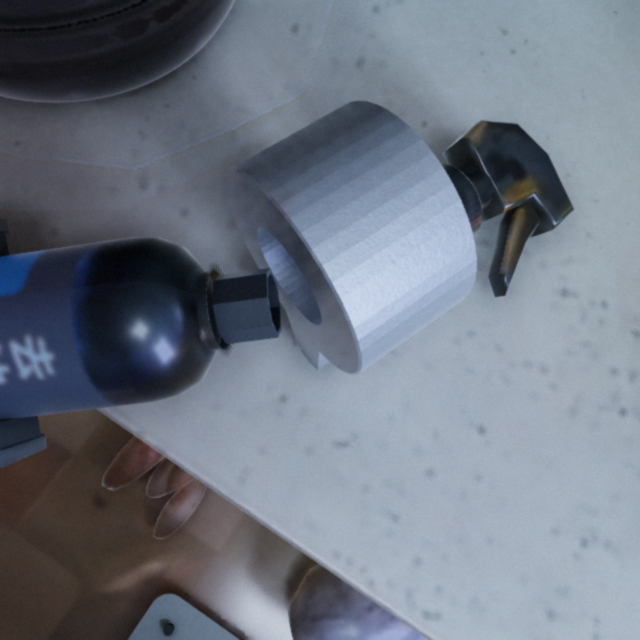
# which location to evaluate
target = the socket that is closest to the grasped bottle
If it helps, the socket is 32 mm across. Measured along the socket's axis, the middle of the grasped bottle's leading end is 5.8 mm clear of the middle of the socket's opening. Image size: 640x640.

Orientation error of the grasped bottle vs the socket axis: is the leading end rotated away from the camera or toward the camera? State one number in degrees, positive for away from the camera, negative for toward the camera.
-20.9
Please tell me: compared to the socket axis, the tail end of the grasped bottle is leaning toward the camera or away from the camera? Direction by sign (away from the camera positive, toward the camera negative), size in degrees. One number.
20.9
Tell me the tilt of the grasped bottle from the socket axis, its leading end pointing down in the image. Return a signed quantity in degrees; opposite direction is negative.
24.4
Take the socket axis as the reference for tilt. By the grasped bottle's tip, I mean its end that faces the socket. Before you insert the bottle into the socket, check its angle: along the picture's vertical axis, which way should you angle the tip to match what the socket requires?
Up
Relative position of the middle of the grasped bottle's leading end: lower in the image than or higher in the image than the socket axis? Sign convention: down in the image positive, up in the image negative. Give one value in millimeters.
3.8
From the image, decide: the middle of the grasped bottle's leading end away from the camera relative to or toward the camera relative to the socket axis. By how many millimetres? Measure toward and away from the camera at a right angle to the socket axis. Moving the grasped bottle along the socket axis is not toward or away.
8.5 mm away
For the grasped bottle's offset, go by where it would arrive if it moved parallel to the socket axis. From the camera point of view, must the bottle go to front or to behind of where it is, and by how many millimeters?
To front, 8.5 mm
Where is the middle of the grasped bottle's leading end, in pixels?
(274, 302)
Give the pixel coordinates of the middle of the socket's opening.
(288, 277)
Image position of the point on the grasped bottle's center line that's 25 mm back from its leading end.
(192, 313)
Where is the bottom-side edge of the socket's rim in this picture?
(318, 325)
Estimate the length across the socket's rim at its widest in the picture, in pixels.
114
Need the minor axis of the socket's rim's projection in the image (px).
25
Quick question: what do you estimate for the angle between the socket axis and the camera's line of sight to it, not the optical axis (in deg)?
77.5
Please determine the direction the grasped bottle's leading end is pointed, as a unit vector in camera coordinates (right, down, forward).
[0.99, -0.13, -0.09]
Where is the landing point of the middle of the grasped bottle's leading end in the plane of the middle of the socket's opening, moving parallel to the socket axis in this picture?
(290, 292)
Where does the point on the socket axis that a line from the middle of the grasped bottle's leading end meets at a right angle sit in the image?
(271, 288)
